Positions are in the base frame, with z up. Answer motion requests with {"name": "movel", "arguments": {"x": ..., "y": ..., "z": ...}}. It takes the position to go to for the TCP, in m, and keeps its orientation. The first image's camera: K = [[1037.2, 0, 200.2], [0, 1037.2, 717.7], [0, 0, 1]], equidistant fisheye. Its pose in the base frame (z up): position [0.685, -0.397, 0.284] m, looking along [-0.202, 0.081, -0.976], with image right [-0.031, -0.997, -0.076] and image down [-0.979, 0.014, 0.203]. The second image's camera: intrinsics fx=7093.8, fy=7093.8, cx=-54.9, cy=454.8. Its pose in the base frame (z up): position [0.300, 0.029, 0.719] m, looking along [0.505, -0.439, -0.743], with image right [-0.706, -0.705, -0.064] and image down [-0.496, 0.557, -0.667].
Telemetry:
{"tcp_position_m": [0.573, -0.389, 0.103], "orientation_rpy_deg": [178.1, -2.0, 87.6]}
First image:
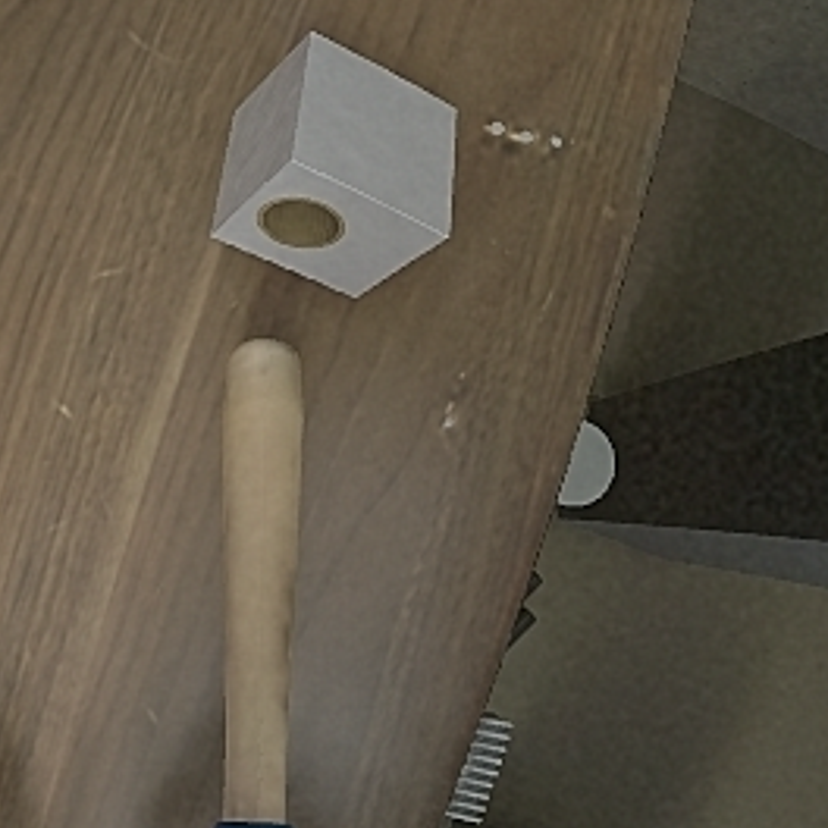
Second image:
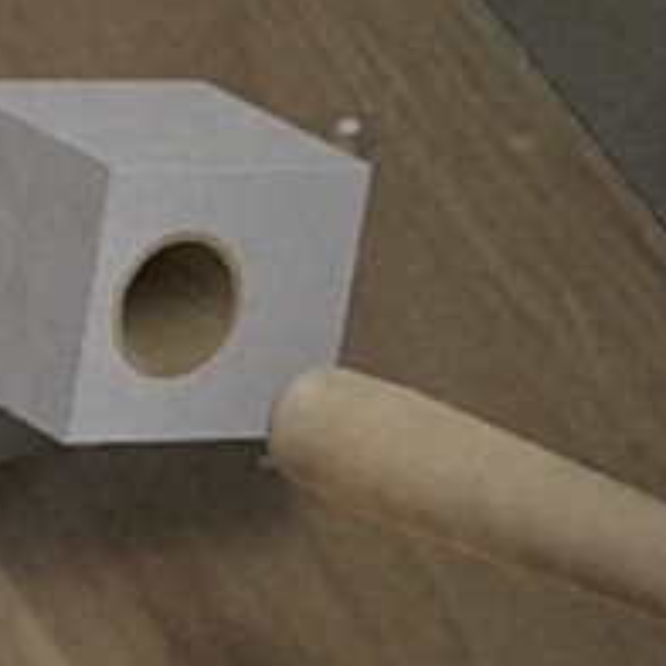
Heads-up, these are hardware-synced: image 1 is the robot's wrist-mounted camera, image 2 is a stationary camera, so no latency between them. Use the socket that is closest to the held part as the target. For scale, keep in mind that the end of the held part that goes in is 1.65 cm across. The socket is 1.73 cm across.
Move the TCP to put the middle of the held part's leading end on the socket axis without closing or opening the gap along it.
{"name": "movel", "arguments": {"x": 0.573, "y": -0.393, "z": 0.106}}

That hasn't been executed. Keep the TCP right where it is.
{"name": "movel", "arguments": {"x": 0.573, "y": -0.389, "z": 0.103}}

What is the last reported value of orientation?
[178.1, -2.0, 87.6]
